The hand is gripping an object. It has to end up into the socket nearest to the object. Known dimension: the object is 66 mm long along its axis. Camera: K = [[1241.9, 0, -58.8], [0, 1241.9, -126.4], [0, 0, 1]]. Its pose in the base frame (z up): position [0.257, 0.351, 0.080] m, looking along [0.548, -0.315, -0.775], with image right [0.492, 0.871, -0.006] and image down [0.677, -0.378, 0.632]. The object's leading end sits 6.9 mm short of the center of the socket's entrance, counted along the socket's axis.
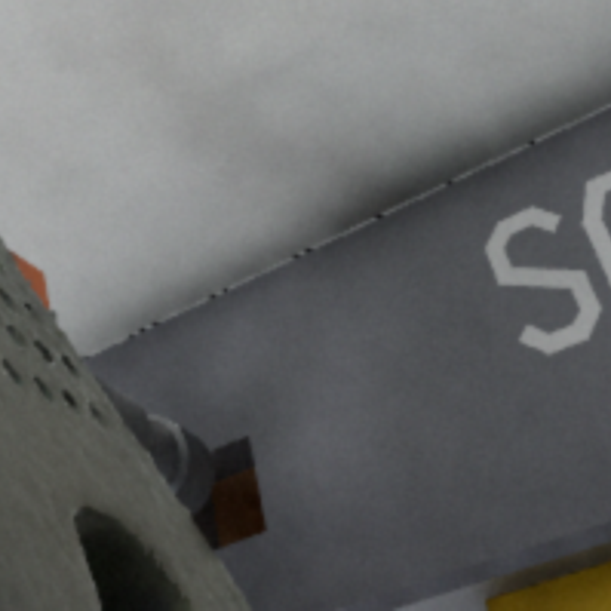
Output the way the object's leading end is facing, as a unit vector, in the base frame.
[0.99, 0.10, -0.14]

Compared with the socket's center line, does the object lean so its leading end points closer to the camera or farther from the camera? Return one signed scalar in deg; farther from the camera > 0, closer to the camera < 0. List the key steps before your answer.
Leading end at [179, 475]
10 mm back along its center line: [131, 449]
If it were straight, that would be at [114, 438]
The difference has a component of 18.1 px closer to the camera
At about 8.04 px/mm, that's 18.1 / 8.04 = 2.3 mm
Its tail end leans asin(2.3 / 10) = 13° that way, so its leading end points farther from the camera
Answer: +13

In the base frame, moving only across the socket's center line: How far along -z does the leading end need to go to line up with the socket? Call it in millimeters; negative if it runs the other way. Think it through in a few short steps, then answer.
Move down in the image ≈ -0.1 mm, along [0.16, -0.62, 0.77]
Move farther from the camera ≈ 0.4 mm, along [0.21, -0.74, -0.64]
z: -0.1 × 0.77 + 0.4 × -0.64 = -0.3 mm
Answer: +0.3

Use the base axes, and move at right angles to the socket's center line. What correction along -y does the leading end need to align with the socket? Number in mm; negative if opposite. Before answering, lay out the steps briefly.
Move down in the image ≈ -0.1 mm, along [0.16, -0.62, 0.77]
Move farther from the camera ≈ 0.4 mm, along [0.21, -0.74, -0.64]
y: -0.1 × -0.62 + 0.4 × -0.74 = -0.2 mm
Answer: +0.2

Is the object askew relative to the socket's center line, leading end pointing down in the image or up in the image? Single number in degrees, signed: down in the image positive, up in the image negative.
-1

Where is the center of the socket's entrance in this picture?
[219, 496]

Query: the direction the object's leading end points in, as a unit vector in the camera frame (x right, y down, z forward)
[0.57, 0.54, 0.62]

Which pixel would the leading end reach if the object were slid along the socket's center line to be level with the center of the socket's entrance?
[222, 499]

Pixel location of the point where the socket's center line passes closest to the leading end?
[177, 472]
